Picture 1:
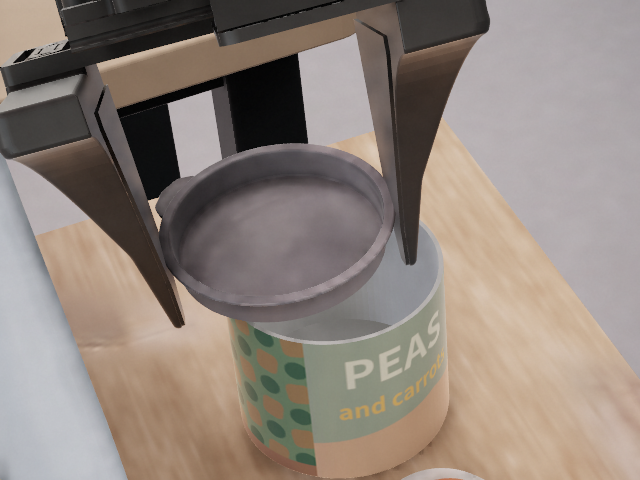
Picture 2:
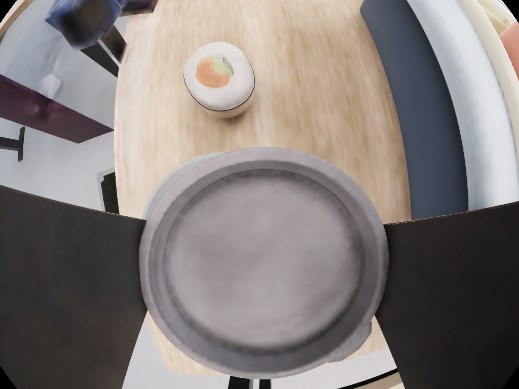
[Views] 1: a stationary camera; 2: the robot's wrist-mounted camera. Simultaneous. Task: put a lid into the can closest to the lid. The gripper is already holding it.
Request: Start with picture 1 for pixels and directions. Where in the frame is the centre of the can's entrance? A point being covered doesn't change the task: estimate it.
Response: (331, 267)
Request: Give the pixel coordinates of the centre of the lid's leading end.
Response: (281, 247)
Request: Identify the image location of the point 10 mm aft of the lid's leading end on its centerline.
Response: (276, 221)
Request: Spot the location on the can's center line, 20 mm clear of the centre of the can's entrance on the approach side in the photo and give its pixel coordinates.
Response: (325, 213)
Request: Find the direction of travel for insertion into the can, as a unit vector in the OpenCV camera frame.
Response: [0.09, 0.75, 0.65]
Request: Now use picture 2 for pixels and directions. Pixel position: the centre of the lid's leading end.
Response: (265, 273)
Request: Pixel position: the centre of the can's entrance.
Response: (224, 252)
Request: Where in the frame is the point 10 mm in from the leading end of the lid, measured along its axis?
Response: (267, 288)
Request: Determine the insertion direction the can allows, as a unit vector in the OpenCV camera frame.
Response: [0.03, -0.02, 1.00]
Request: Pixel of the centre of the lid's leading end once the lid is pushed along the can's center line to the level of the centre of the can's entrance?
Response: (265, 264)
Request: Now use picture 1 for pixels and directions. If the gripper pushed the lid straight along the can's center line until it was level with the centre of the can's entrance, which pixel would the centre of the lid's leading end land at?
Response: (284, 268)
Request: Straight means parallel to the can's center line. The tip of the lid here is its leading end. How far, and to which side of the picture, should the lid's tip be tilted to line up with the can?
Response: 3° to the left
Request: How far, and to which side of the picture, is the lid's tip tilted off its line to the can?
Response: 3° to the right
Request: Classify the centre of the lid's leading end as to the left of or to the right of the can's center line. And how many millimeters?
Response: left, 13 mm
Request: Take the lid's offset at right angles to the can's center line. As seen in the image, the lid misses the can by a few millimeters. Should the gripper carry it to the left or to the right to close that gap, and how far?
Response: To the right, 13 mm
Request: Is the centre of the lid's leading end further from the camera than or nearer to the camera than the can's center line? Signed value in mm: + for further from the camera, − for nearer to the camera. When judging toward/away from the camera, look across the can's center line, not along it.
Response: 2
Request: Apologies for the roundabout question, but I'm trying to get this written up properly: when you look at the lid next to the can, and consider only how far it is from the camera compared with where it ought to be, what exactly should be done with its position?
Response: Move it closer to the camera
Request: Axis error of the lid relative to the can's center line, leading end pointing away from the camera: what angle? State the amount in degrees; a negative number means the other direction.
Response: 1
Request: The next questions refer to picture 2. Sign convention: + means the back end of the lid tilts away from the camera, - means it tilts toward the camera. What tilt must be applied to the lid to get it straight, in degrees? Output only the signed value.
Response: +2
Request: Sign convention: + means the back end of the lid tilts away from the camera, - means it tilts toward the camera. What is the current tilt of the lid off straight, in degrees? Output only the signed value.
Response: -2
